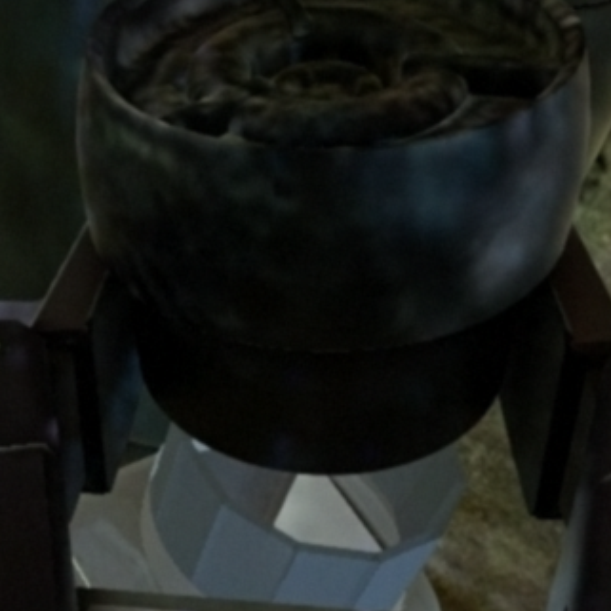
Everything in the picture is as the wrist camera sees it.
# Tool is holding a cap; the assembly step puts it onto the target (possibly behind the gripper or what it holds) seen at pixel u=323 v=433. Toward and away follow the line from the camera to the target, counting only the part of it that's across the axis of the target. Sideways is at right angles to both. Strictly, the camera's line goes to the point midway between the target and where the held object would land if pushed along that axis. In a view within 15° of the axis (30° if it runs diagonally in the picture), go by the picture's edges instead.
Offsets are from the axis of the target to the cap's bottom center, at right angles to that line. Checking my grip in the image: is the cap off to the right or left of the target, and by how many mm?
Left, 6 mm
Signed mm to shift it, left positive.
-6 mm
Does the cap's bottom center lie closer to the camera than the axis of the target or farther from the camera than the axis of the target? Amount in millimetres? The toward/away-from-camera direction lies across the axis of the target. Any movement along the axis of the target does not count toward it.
1 mm farther
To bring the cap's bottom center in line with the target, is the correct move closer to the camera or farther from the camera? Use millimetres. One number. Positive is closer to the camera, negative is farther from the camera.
1
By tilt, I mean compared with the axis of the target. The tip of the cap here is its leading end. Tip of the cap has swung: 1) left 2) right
2
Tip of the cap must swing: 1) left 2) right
1
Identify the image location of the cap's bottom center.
(316, 341)
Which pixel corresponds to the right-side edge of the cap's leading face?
(502, 384)
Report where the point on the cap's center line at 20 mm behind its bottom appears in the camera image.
(321, 212)
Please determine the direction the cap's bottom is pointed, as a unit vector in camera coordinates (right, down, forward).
[0.07, 0.74, 0.66]
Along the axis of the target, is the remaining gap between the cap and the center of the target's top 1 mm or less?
No
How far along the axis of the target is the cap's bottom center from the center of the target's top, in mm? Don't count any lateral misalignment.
14 mm
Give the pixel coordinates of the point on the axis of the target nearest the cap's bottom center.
(356, 363)
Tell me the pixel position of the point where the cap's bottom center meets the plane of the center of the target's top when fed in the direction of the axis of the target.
(286, 411)
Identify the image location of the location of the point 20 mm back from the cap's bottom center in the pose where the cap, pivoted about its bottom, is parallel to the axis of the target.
(369, 217)
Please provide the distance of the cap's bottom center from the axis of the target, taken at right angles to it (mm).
6
